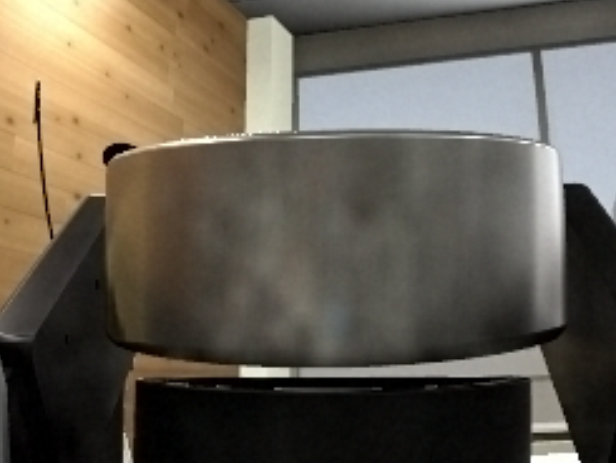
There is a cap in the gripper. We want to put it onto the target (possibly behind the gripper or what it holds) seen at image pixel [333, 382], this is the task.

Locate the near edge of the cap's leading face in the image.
(337, 370)
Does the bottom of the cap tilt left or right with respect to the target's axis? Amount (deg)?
right, 1°
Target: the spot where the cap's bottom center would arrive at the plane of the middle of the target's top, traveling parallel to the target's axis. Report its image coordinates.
(336, 382)
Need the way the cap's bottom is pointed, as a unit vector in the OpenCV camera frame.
[0.00, 0.97, -0.23]
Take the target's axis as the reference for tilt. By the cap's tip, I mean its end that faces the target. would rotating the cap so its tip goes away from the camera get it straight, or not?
no
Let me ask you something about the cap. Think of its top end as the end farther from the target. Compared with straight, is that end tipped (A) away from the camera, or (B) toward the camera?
B
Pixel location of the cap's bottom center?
(336, 341)
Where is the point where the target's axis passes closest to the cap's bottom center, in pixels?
(333, 341)
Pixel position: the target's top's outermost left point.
(139, 377)
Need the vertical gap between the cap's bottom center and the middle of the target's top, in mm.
5.2 mm
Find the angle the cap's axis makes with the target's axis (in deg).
6°
